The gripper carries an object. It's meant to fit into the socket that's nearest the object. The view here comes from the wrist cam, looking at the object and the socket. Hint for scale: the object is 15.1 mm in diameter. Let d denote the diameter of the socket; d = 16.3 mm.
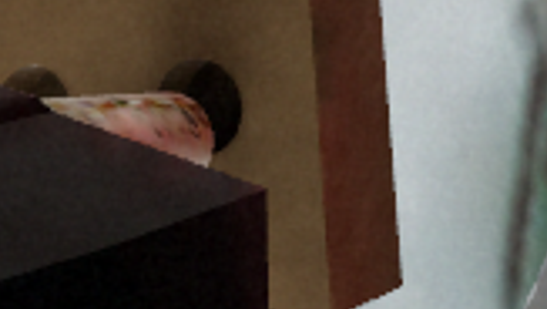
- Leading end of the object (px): (172,138)
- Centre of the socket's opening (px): (198,107)
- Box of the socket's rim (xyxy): [155, 59, 241, 156]
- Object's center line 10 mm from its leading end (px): (143,142)
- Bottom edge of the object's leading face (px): (178,186)
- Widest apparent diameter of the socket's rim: 98 px
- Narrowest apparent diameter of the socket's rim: 86 px
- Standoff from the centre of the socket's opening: 7.5 mm
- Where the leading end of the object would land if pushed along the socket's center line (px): (193,136)
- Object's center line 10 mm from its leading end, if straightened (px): (142,142)

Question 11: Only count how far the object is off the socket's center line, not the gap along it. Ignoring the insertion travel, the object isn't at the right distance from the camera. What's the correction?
Bring it closer to the camera.

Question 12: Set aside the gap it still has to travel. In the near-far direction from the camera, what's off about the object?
It's too far from the camera.

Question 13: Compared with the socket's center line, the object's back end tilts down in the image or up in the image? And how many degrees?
0 degrees

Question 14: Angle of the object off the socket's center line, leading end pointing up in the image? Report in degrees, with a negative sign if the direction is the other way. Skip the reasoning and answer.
0

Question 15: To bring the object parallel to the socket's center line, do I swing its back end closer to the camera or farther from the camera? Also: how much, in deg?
1 degree farther

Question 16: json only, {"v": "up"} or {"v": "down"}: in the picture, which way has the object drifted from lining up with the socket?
{"v": "down"}
